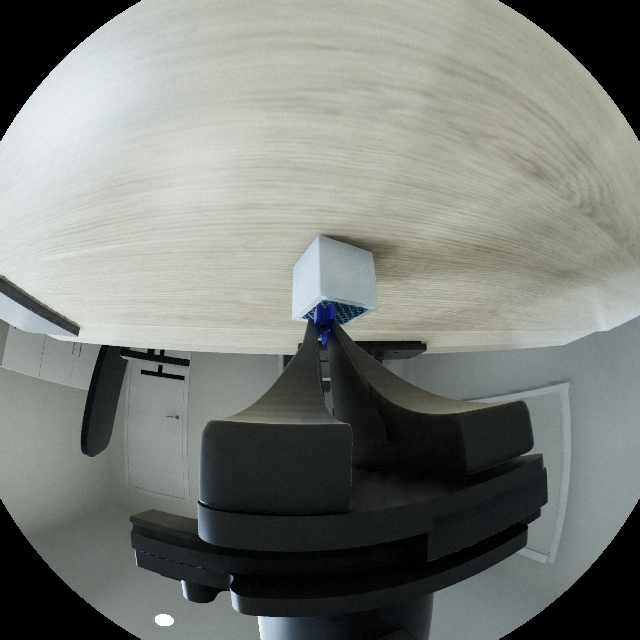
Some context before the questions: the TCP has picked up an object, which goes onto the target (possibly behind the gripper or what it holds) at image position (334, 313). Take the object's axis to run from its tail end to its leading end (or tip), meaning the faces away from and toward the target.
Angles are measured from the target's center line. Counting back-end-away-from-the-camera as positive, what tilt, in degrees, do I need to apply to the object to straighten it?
2 degrees

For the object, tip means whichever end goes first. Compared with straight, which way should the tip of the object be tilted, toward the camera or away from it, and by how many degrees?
Toward the camera, 2°

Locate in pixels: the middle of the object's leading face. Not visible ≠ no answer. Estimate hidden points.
(320, 320)

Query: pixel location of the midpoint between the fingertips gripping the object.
(319, 322)

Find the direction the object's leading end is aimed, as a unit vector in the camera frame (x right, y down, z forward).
[-0.01, -0.93, 0.38]

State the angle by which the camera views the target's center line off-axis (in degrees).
68°

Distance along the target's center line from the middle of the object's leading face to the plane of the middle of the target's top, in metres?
0.004 m

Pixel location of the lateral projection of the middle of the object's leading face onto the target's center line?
(334, 320)

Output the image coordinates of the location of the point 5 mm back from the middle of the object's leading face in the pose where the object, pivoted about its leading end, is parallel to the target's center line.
(320, 328)

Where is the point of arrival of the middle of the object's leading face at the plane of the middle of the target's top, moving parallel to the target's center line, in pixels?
(320, 313)
